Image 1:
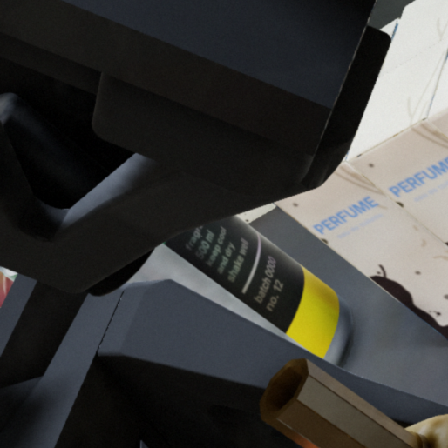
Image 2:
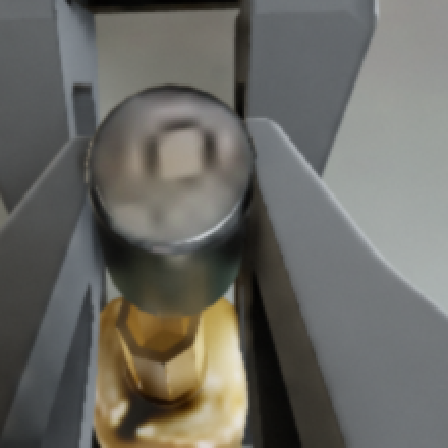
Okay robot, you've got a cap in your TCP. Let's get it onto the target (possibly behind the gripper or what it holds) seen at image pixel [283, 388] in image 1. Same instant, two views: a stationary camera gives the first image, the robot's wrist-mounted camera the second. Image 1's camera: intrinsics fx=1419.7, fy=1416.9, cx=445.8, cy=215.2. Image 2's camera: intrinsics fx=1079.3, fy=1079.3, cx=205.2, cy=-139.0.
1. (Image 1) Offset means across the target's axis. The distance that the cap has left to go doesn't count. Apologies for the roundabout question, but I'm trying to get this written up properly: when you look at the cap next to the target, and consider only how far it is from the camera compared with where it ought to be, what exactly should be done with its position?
Move it closer to the camera
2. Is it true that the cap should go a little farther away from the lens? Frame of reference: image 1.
No
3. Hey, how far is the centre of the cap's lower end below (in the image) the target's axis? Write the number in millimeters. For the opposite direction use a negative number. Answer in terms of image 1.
-2.7
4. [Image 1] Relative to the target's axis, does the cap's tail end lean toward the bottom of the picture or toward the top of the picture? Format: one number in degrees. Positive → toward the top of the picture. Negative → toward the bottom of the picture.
2.8
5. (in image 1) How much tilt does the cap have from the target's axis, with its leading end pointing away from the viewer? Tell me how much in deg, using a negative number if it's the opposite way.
2.1
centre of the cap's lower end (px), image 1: (128, 256)
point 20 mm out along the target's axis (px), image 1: (187, 320)
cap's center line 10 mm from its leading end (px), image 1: (78, 216)
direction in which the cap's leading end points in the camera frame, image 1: [0.64, 0.61, 0.47]
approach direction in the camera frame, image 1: [0.68, 0.58, 0.45]
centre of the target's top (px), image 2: (158, 317)
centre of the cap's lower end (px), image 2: (173, 245)
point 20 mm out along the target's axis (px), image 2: (153, 275)
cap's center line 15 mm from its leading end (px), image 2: (173, 208)
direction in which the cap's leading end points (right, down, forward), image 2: [-0.02, 0.55, 0.83]
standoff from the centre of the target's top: 33.3 mm
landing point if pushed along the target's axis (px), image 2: (179, 321)
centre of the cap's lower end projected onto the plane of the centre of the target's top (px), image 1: (290, 373)
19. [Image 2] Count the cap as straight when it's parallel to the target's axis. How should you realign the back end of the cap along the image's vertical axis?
Tilt it up
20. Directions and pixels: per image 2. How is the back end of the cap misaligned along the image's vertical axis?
Tilted down
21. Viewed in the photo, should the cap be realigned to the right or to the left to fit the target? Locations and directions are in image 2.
Left
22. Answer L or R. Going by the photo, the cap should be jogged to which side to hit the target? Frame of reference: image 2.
L
